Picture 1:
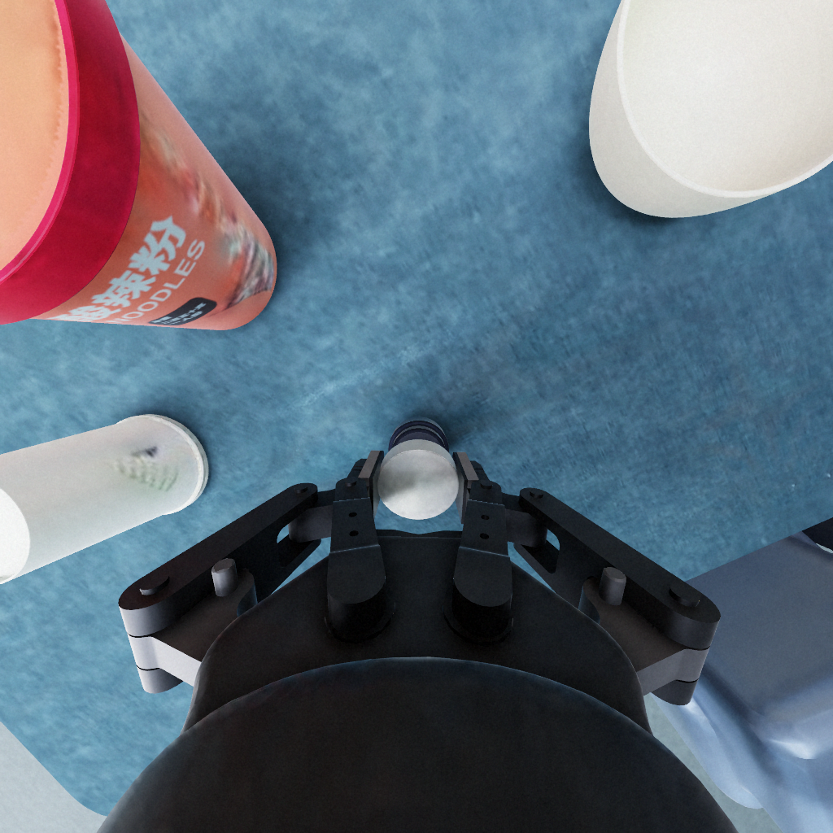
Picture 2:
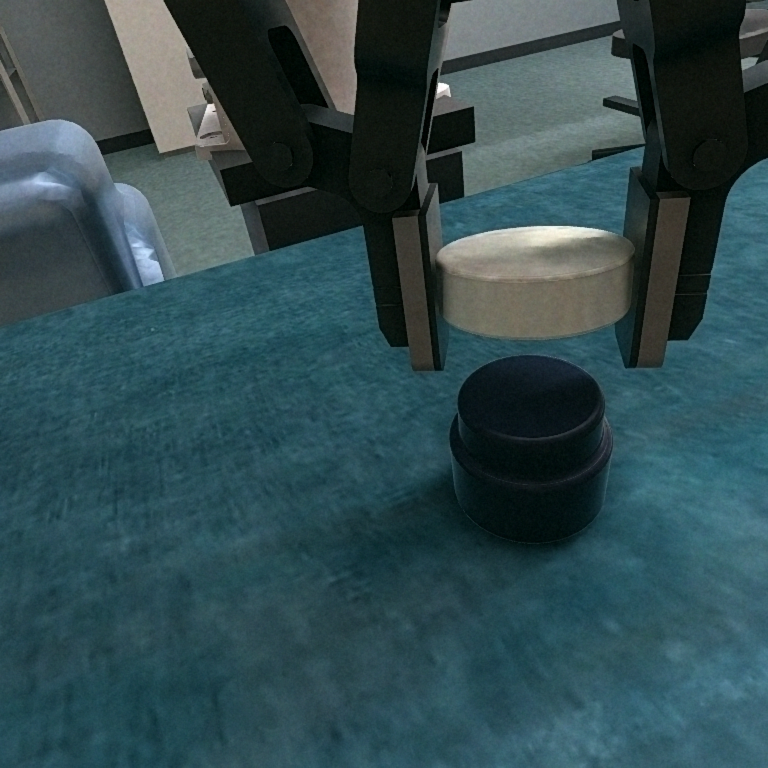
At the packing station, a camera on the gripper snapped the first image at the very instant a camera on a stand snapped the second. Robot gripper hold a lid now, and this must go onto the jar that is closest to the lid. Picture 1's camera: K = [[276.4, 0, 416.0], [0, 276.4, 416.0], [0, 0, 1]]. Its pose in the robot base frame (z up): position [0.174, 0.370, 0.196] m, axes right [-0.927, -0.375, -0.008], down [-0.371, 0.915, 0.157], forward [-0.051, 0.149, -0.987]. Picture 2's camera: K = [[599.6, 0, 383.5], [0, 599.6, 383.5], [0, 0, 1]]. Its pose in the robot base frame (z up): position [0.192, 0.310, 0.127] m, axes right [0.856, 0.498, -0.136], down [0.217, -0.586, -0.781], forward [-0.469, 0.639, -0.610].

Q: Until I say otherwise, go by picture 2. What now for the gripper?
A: Swing the lid's rear end 11.3° towards the camera, pivoting on its leading end. Move the lid 2.0 mm towards the camera. Then push it straight on.
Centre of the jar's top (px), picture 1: (418, 456)
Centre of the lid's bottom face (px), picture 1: (418, 473)
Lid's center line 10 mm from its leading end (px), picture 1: (418, 484)
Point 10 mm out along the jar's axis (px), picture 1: (418, 461)
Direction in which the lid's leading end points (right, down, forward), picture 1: [0.01, -0.35, 0.94]
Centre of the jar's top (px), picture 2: (529, 393)
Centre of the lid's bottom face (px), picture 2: (531, 304)
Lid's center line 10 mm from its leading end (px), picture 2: (531, 259)
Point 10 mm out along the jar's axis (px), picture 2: (529, 359)
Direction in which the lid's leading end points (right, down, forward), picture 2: [0.11, 0.89, 0.45]
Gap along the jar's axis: 23.3 mm
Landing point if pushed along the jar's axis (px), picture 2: (529, 388)
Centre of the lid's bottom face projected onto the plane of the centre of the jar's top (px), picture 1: (418, 459)
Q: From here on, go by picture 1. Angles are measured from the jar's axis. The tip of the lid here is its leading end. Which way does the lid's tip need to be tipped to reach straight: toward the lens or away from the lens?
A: Away from the lens, by 11.4°.
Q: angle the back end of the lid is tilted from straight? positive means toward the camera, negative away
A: -11.4°
